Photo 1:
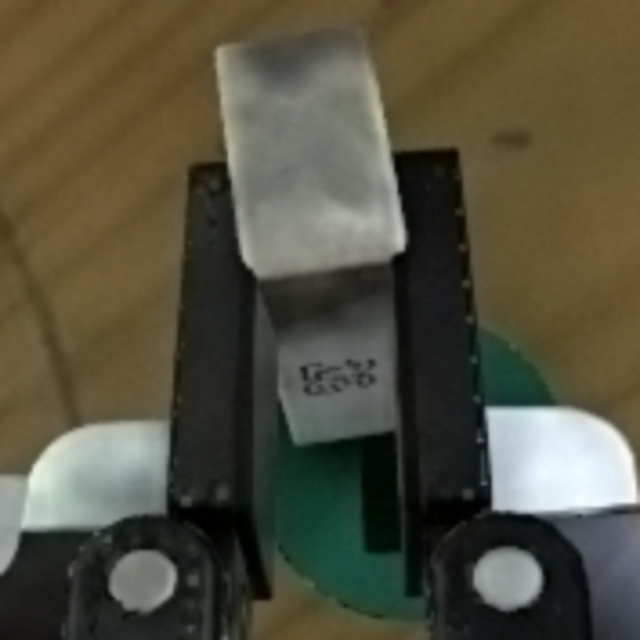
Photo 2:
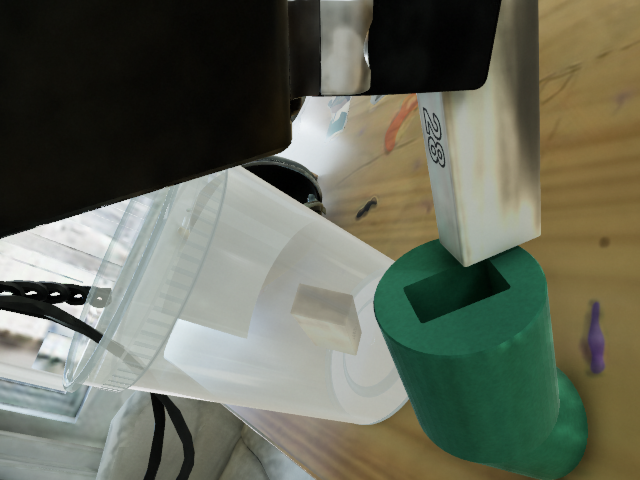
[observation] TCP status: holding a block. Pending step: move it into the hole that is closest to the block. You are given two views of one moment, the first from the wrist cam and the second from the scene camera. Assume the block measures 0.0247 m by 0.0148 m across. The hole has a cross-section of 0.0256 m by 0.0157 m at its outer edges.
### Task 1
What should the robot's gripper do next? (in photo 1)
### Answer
Tilt the block's tail end 5 degrees toward the bottom of the picture, pivoting on its leading end. Turn it 7 degrees clockwise, as seen from its tail end. Shift the block 11.8 mm to the right and 15.9 mm toward the bottom of the picture. Then guide it straight in.
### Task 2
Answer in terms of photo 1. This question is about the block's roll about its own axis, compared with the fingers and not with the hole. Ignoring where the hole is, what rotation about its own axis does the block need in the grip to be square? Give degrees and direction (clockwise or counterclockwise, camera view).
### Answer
7° clockwise
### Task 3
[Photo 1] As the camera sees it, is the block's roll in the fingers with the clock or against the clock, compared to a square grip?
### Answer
against the clock
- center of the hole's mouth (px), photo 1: [414, 465]
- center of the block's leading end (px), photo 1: [332, 359]
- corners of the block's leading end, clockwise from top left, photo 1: [272, 290], [369, 275], [395, 431], [294, 447]
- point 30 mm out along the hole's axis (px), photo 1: [427, 443]
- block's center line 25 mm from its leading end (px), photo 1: [326, 309]
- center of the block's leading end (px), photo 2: [488, 239]
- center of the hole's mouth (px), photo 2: [454, 287]
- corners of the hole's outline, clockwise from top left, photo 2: [402, 287], [484, 254], [512, 287], [421, 324]
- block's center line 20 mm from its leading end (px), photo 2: [483, 181]
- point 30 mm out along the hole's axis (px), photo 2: [431, 201]
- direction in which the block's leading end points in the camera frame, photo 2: [0.26, 0.79, 0.55]
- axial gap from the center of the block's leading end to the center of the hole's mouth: 1.3 mm
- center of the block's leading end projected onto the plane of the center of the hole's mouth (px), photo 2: [489, 243]
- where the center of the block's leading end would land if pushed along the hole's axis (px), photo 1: [332, 361]
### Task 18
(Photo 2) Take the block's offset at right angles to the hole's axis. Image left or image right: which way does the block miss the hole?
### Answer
Image right
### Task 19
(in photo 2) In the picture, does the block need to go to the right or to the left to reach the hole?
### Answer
It needs to go to the left.
